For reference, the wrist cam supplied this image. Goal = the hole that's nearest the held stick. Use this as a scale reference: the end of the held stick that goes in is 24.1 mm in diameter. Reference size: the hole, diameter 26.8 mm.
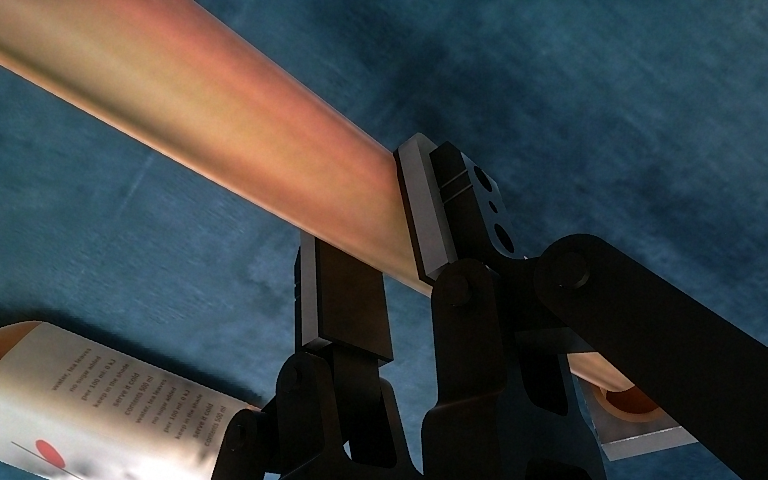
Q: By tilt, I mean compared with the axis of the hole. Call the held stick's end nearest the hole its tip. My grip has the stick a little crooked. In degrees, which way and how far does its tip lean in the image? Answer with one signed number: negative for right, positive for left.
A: -16°
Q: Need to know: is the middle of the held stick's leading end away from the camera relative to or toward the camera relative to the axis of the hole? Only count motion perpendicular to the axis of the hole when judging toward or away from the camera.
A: Away
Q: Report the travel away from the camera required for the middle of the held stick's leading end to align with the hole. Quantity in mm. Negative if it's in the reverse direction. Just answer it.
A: -6
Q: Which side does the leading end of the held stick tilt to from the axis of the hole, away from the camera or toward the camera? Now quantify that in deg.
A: Away, 1°
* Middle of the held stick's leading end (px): (615, 364)
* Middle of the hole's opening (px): (632, 381)
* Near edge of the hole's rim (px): (642, 413)
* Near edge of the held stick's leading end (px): (622, 391)
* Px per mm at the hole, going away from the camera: 2.4
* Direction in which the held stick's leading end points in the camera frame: [0.66, 0.40, 0.63]
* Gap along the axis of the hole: 5 mm
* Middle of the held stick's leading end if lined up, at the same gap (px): (632, 377)
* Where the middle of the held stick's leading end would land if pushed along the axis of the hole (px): (616, 367)
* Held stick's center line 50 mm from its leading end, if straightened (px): (601, 318)
